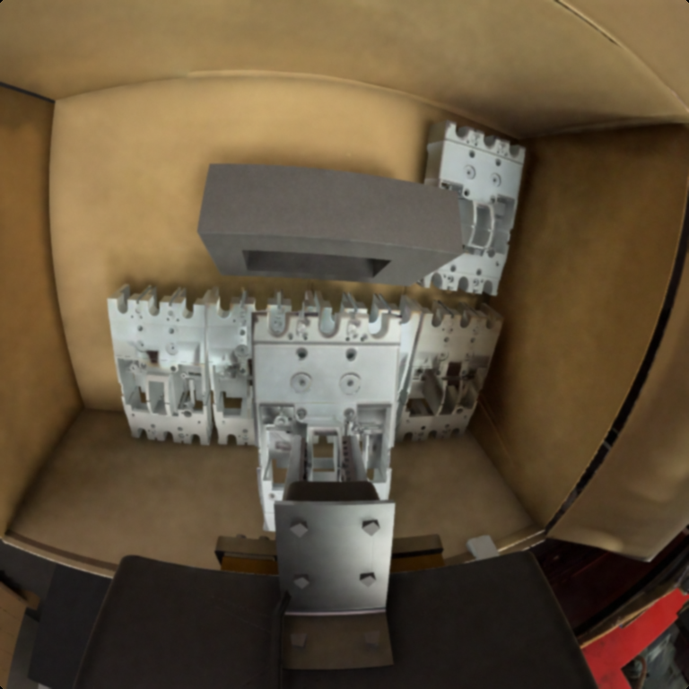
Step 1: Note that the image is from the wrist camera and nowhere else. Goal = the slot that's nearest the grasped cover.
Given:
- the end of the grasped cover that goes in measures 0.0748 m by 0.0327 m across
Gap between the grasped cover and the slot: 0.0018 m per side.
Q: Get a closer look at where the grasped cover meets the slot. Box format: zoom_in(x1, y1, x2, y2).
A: zoom_in(150, 210, 560, 620)
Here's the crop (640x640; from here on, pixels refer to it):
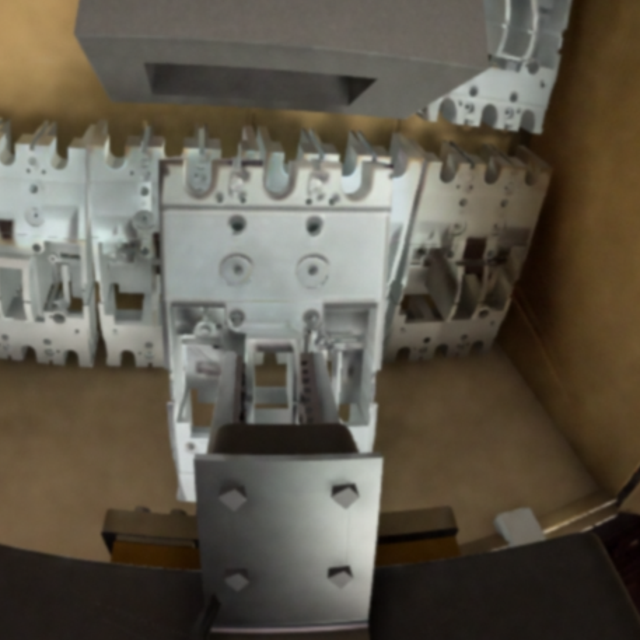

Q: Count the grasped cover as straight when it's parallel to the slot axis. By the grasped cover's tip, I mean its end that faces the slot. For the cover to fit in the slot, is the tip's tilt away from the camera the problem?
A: No

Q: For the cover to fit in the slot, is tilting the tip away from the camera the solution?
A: Yes

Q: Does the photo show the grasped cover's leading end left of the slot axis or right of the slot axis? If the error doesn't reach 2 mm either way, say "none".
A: Right

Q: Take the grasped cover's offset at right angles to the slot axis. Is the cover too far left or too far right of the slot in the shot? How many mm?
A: Right, 7 mm
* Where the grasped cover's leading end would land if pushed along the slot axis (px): (277,83)
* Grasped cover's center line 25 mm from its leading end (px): (274,231)
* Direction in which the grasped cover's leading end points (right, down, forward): [0.03, -0.99, -0.13]

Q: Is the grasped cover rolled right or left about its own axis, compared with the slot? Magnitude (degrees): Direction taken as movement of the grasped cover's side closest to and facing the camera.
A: 7 deg left
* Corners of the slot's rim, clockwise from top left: (143,62), (378,78), (348,106), (152,94)
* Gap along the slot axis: 27 mm

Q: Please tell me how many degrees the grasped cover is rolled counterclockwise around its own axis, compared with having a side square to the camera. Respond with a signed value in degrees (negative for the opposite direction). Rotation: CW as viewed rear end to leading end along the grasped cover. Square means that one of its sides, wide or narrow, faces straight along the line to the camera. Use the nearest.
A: -1

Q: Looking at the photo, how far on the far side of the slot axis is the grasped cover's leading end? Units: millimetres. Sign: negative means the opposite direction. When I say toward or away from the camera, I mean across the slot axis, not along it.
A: -3

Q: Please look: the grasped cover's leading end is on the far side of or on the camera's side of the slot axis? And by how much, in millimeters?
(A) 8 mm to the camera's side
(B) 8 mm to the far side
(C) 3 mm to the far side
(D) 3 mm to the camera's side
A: D

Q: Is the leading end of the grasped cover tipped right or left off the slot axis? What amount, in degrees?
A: 0 deg

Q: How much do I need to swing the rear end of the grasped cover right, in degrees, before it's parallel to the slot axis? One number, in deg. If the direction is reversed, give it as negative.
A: 0
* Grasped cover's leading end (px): (275,159)
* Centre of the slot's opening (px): (257,85)
